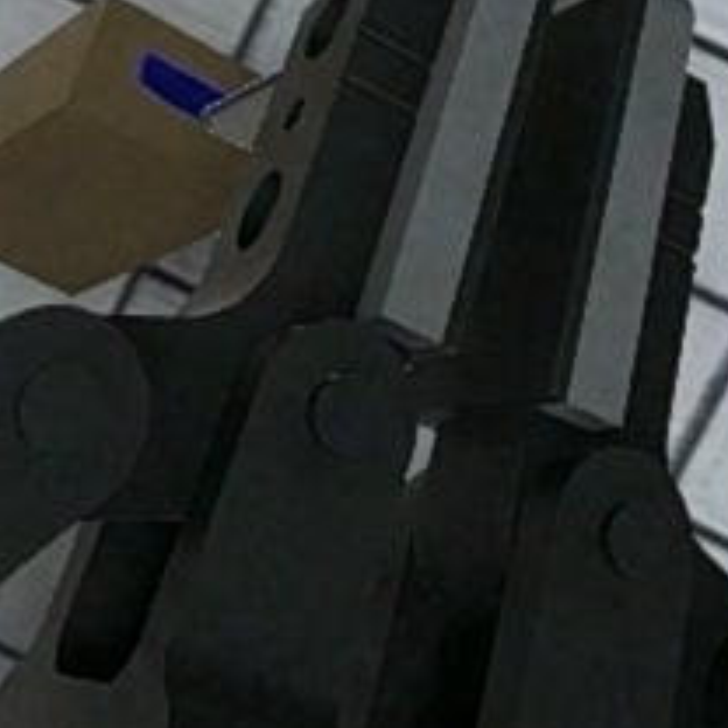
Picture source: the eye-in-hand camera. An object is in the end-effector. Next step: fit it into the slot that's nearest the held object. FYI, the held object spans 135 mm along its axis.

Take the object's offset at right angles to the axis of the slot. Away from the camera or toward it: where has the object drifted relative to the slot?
Toward it

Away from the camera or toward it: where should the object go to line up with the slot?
Away from it

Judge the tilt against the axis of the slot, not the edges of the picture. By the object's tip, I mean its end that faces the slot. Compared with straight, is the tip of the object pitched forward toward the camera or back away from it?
The tip is pitched back away from the camera.

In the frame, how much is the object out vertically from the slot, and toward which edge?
7.3 mm, toward the bottom edge

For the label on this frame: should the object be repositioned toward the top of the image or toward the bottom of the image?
Top
